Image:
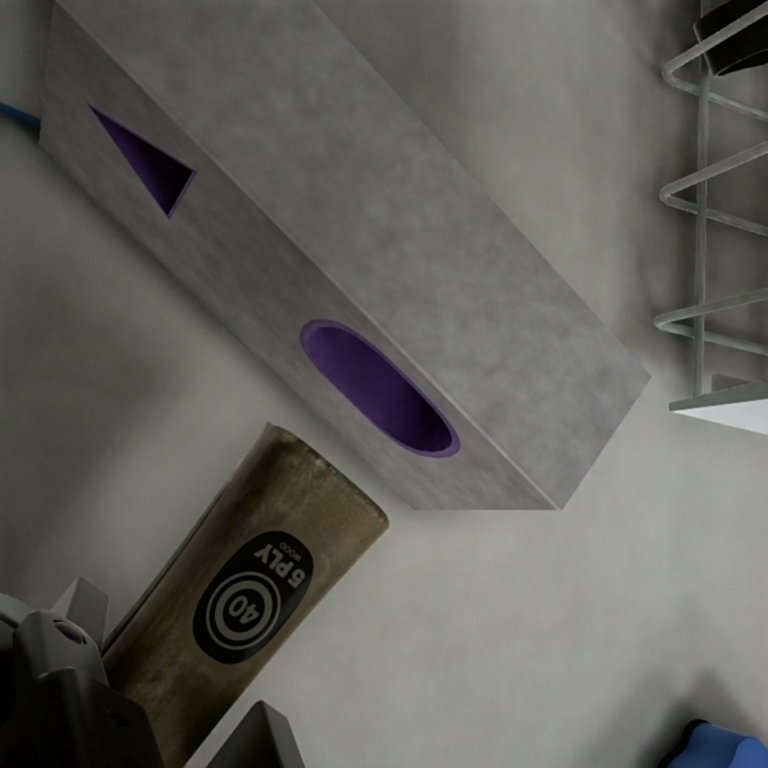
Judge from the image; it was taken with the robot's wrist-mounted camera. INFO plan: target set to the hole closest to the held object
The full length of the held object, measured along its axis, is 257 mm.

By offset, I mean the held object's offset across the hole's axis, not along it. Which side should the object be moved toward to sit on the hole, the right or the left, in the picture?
left
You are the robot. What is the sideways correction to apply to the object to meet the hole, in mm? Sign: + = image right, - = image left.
-2.9 mm
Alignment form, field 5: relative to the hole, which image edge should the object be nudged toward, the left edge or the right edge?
Left edge
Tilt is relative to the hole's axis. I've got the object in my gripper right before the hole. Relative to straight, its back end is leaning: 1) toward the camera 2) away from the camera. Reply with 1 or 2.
2
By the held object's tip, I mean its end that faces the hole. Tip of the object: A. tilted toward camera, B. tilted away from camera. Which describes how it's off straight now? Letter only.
A
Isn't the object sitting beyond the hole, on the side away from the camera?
No
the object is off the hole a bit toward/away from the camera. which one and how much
toward, 4.5 mm
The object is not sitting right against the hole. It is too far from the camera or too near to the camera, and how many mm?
Too near to the camera, by 4.5 mm.
